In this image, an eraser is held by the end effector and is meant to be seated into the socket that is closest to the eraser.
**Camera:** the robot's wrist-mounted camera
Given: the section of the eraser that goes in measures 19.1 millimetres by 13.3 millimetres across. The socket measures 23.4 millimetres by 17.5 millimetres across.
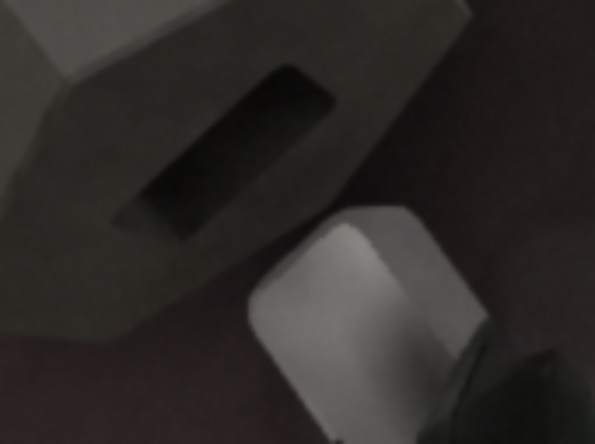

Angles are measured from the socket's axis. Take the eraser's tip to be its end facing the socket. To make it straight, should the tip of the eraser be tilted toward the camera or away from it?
The tip should be tilted 3° away from the camera.
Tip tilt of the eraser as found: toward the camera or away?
As found, the tip is tilted 3° toward the camera.
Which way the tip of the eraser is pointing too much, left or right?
It points too much to the right.
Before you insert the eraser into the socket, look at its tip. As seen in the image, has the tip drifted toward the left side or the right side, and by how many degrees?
The right side, 3 degrees
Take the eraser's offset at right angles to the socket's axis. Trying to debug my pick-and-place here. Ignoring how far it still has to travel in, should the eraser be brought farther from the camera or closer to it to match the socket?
Closer
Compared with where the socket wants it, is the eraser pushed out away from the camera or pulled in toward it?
Pushed out
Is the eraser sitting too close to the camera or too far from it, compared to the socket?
Too far
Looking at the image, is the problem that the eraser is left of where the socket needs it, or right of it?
It's right of it.
